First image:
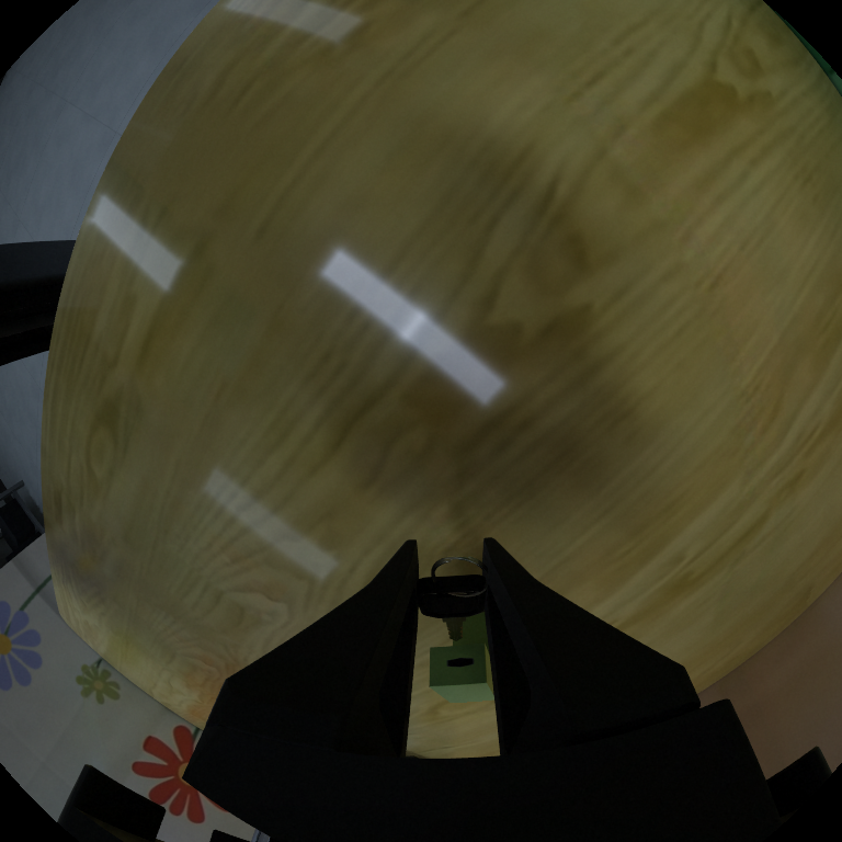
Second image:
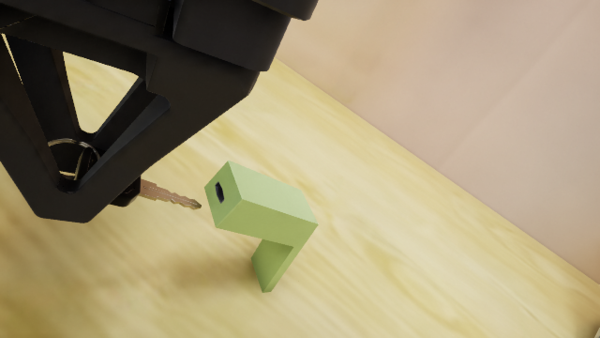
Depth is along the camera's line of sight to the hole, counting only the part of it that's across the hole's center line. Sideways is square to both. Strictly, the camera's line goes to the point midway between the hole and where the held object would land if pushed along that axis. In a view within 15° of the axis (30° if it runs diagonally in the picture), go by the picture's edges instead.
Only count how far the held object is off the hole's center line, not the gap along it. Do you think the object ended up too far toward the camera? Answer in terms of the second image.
No
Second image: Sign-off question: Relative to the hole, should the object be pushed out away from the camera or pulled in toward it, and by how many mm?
In toward the camera, 4.8 mm
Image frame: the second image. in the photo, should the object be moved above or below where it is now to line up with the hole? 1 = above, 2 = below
1
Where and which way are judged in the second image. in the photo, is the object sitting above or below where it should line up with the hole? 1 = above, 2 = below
2
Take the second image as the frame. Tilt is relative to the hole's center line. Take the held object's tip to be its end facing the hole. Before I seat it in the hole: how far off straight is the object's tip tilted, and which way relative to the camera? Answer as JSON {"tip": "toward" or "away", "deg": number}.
{"tip": "toward", "deg": 9}
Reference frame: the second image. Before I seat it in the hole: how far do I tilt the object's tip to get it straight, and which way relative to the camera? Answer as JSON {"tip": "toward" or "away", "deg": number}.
{"tip": "away", "deg": 9}
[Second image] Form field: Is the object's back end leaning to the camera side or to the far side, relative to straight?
The back end leans 9° to the far side.
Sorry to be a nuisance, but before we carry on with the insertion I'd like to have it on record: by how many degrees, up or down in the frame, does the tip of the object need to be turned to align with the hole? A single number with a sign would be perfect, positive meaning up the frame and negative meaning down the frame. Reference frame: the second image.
+2°
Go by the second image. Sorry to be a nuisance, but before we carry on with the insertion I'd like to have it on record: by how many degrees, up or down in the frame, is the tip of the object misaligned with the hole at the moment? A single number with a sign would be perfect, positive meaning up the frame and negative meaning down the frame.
-2°
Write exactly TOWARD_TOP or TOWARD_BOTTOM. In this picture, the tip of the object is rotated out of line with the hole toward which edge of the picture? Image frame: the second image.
TOWARD_BOTTOM
